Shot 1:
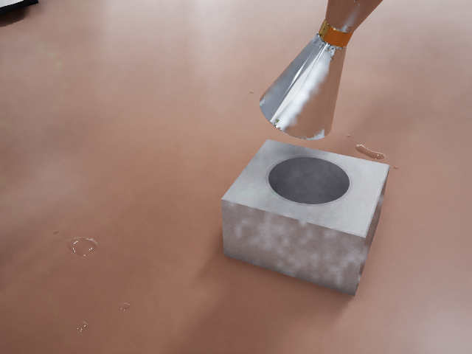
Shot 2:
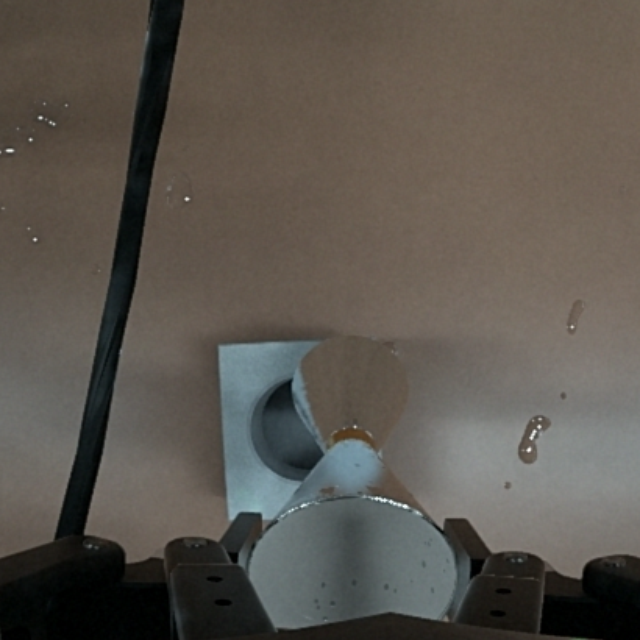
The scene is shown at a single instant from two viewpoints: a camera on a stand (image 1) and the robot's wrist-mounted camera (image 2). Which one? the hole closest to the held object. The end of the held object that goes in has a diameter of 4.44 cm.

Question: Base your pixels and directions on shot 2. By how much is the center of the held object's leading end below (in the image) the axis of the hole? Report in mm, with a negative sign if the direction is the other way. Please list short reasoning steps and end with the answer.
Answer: Leading end at (350, 390), hole at (303, 429)
Gap along the axis ≈ 28.1 mm
Pushed straight in, it lands at (350, 388)
Its miss has a component of 40.8 px toward the top of the picture
Scale that way ≈ 2.34 px/mm
Offset = 40.8 / 2.34 = 17.4 mm
=> -17.4

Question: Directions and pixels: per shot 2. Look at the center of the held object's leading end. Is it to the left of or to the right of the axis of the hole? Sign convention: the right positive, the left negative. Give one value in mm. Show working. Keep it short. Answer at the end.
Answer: Leading end at (350, 390), hole at (303, 429)
Gap along the axis ≈ 28.1 mm
Pushed straight in, it lands at (350, 388)
Its miss has a component of 46.8 px to the right
Scale that way ≈ 2.36 px/mm
Offset = 46.8 / 2.36 = 19.8 mm
=> 19.8

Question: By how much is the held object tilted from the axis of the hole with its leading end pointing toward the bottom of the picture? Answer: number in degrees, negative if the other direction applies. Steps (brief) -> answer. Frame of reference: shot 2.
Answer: Leading end at (350, 390)
50 mm back along its center line: (351, 450)
If it were straight, that would be at (351, 394)
The difference has a component of 57.1 px toward the bottom of the picture
At about 3.23 px/mm, that's 57.1 / 3.23 = 17.7 mm
Its rear end leans asin(17.7 / 50) = 21° that way, so its leading end points toward the top of the picture
=> -21

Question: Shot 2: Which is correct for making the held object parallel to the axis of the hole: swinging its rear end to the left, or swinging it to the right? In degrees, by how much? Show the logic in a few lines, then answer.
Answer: Leading end at (350, 390)
50 mm back along its center line: (351, 450)
If it were straight, that would be at (351, 394)
The difference has a component of 0.1 px to the left
At about 3.27 px/mm, that's 0.1 / 3.27 = 0.0 mm
Its rear end leans asin(0.0 / 50) = 0° that way
=> 0°
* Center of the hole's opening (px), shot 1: (308, 179)
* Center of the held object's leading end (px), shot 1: (295, 113)
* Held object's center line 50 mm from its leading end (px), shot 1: (333, 37)
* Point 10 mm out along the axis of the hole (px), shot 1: (309, 164)
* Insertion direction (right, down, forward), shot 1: [0.02, 0.81, 0.58]
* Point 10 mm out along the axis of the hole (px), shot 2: (301, 431)
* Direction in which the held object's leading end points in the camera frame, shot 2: [0.00, -0.20, 0.98]
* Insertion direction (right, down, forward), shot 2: [0.00, 0.16, 0.99]
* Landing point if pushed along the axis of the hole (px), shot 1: (293, 154)

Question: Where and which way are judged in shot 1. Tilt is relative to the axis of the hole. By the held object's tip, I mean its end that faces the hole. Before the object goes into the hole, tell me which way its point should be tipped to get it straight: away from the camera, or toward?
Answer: Toward

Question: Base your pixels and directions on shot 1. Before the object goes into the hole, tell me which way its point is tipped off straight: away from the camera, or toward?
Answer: Away
